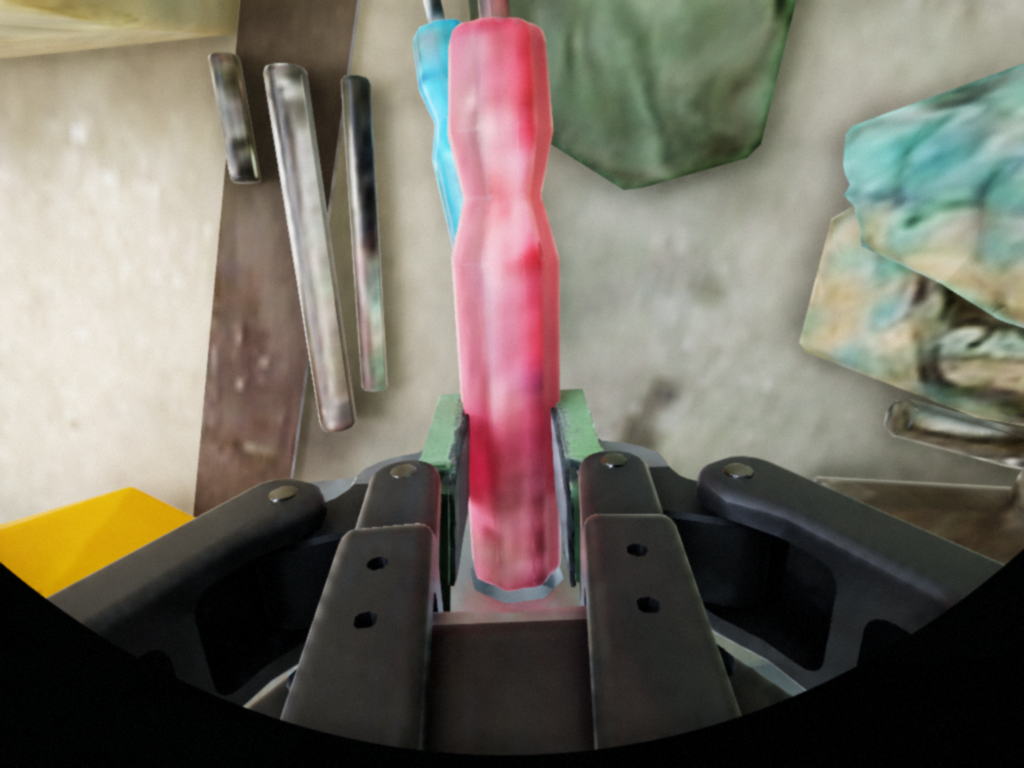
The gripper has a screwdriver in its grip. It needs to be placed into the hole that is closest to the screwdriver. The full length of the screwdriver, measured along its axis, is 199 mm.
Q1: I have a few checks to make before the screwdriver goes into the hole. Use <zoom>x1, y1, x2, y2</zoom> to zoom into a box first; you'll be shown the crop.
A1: <zoom>260, 270, 700, 710</zoom>
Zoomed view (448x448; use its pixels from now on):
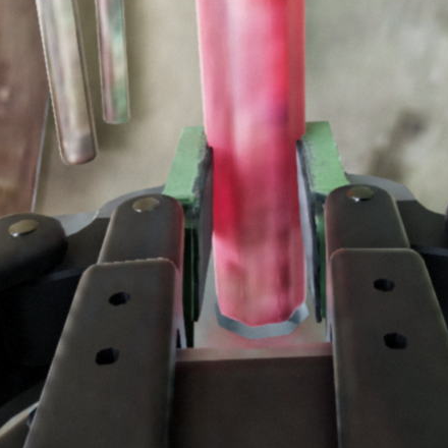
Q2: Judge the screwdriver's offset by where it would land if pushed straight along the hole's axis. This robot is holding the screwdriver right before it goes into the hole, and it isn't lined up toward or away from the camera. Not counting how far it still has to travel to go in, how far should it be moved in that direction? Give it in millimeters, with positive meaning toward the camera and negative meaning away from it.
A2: -1.6 mm
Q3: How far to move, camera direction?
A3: 1.6 mm away from the camera.
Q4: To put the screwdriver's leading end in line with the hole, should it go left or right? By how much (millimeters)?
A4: Left, 0.1 mm
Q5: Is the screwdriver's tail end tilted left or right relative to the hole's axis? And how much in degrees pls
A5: Left, 1.2°
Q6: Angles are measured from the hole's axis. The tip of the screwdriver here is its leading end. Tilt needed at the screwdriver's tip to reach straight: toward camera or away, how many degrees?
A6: Toward, 4.0°
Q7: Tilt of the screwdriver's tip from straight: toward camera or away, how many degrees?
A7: Away, 4.0°
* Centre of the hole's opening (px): x=261, y=308
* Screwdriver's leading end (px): x=261, y=301
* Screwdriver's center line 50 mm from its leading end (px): x=252, y=121
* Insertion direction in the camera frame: [0.02, 0.97, 0.26]
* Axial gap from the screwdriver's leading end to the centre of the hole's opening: 3.1 mm
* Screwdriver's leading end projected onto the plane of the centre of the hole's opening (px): x=261, y=312
